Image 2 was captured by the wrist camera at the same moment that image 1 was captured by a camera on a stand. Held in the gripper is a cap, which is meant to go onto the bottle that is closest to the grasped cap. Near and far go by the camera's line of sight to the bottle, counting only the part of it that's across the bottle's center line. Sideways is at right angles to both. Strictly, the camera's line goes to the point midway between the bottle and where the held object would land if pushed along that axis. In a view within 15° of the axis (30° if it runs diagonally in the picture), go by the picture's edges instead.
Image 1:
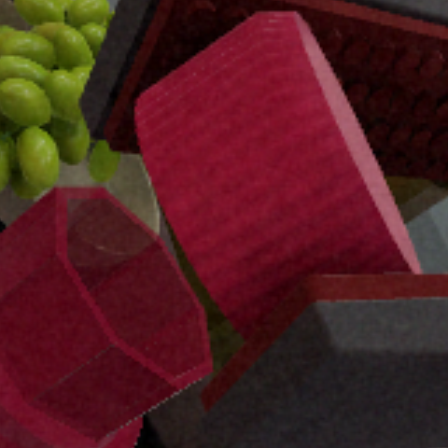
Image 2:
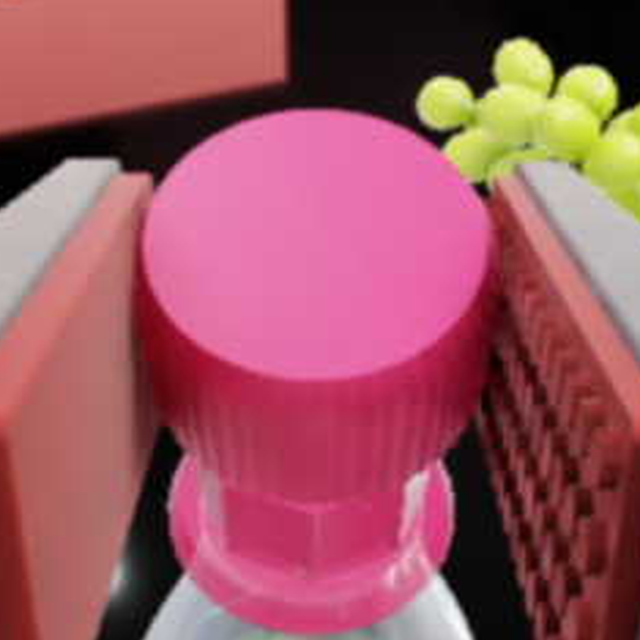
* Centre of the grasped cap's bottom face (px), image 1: (225, 236)
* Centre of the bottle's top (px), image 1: (140, 285)
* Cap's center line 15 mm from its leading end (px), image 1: (354, 159)
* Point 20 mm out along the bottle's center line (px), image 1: (292, 174)
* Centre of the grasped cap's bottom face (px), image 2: (317, 358)
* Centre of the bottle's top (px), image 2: (312, 411)
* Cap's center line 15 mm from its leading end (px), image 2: (315, 245)
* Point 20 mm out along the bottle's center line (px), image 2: (314, 258)
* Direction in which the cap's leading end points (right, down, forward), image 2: [0.00, 0.41, 0.91]
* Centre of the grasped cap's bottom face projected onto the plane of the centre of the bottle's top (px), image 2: (315, 430)
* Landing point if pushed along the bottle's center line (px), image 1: (152, 288)
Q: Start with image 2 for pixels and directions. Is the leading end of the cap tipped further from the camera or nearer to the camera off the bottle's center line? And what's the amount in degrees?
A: Further, 6 deg
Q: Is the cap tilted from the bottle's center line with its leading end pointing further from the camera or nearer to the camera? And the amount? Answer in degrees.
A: Further, 6 deg
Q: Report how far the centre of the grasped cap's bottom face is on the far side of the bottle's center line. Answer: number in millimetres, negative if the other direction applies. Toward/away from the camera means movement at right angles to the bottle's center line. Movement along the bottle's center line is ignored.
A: -2
